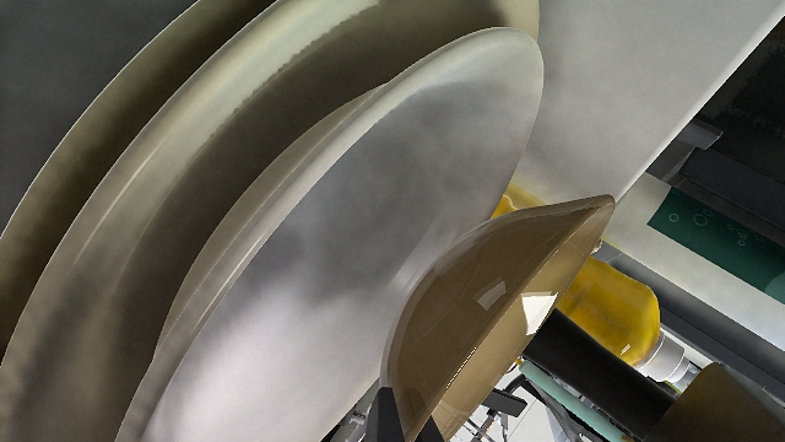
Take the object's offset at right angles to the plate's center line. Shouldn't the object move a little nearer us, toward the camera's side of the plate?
Yes
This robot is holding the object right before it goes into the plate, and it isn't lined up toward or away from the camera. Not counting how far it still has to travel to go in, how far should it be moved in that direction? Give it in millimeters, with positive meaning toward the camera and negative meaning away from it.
+14 mm
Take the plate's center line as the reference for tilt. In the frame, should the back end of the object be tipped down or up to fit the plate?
up
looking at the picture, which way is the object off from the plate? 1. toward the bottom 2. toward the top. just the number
2
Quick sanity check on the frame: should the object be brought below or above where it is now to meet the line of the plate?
Below
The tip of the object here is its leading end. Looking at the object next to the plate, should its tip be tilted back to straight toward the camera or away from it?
Its tip should be tilted back toward the camera.
